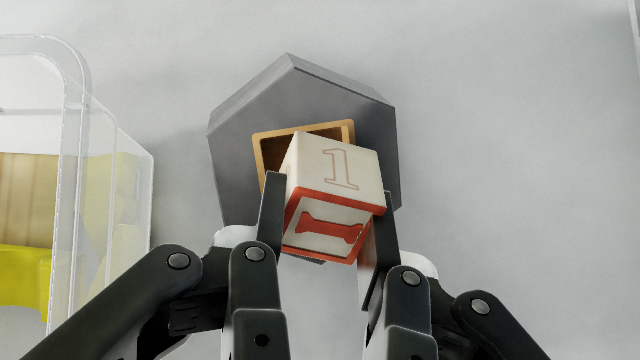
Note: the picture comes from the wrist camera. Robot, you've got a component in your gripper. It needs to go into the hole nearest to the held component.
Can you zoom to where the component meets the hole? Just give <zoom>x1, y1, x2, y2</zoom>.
<zoom>230, 70, 440, 280</zoom>
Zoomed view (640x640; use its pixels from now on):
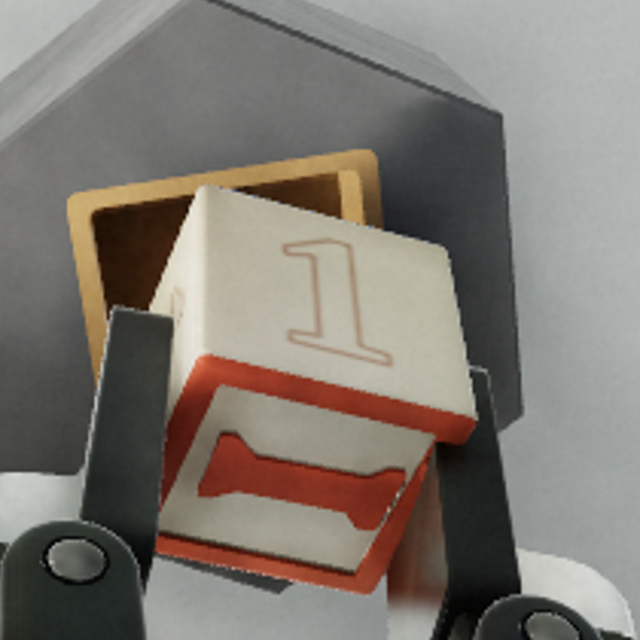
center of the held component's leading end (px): (282, 306)
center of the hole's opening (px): (239, 316)
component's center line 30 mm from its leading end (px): (291, 490)
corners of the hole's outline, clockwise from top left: (84, 210), (358, 168), (384, 413), (126, 456)
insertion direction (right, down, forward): [-0.13, -0.36, 0.92]
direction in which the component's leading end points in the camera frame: [-0.03, -0.66, 0.75]
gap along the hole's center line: 0.0097 m
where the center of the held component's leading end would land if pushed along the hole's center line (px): (272, 280)
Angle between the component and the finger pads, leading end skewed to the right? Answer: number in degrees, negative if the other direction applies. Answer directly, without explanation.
-3
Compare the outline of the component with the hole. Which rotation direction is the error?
Clockwise
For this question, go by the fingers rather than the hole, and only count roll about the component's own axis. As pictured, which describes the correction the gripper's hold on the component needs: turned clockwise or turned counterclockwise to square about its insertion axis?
It needs to be turned counterclockwise.
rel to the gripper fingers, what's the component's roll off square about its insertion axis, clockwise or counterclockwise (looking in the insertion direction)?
clockwise
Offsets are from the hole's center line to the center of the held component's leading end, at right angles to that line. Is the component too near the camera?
Yes
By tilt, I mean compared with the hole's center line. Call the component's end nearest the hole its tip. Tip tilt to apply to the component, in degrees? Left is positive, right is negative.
+11°
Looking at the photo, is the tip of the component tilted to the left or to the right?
To the right.
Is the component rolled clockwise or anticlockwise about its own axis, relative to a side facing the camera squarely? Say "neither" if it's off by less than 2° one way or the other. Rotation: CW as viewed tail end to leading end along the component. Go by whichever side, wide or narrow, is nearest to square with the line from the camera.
clockwise
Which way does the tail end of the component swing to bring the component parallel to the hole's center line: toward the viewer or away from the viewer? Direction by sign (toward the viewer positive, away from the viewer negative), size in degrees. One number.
18
